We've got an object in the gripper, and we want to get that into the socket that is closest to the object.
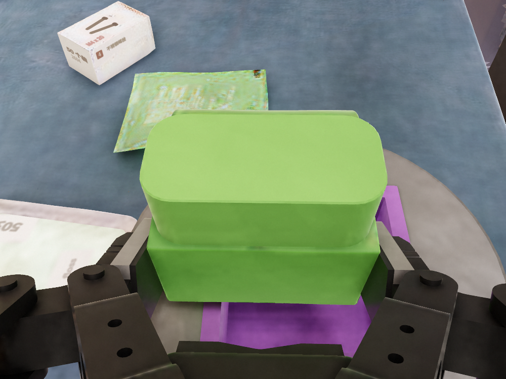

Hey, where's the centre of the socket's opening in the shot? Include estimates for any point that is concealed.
[311, 264]

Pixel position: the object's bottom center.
[263, 222]

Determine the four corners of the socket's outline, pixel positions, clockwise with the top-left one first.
[229, 194], [385, 197], [416, 354], [217, 350]

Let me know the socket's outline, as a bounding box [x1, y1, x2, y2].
[217, 194, 416, 354]

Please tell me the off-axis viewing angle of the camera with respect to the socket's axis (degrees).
30

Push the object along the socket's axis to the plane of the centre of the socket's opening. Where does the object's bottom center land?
[262, 240]

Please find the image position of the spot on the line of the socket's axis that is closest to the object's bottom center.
[314, 247]

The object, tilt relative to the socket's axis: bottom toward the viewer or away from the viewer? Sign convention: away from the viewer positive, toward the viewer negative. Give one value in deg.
3

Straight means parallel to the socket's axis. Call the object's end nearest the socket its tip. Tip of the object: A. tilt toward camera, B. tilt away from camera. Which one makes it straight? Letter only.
A

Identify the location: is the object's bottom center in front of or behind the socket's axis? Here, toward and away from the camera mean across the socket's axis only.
Behind

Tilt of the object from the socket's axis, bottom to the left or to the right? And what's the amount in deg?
0 deg

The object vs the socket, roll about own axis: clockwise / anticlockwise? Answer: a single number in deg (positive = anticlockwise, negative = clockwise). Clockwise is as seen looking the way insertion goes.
0
